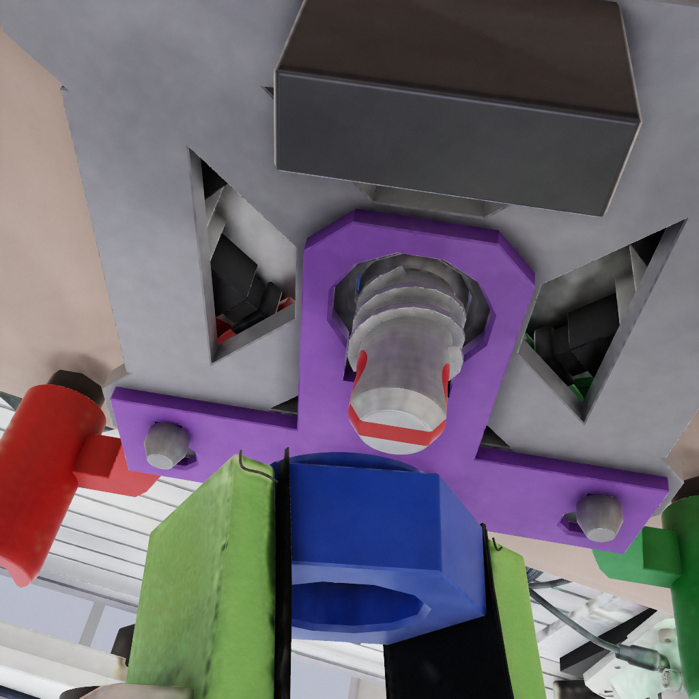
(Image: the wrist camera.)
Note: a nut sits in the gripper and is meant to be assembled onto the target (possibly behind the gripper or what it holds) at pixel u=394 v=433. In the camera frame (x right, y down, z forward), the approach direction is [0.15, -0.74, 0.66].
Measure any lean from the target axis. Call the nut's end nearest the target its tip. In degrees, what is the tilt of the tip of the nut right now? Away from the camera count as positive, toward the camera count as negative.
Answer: -7.6°

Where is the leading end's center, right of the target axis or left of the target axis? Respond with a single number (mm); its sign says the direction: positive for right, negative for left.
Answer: -5.9

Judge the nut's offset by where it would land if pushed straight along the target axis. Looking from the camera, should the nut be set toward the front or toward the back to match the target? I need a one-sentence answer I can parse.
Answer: It should be set toward the back.

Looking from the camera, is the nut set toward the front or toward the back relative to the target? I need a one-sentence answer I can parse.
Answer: It is set toward the front.

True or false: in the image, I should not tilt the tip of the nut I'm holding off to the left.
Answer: True

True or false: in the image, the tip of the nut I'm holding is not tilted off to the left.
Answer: False
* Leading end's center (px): (344, 492)
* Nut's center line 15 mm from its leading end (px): (340, 601)
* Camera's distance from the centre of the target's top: 12.6 cm
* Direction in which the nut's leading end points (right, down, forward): [0.04, -0.83, 0.56]
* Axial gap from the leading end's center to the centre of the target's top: 16.9 mm
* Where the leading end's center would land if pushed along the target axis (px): (361, 398)
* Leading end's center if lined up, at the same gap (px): (381, 526)
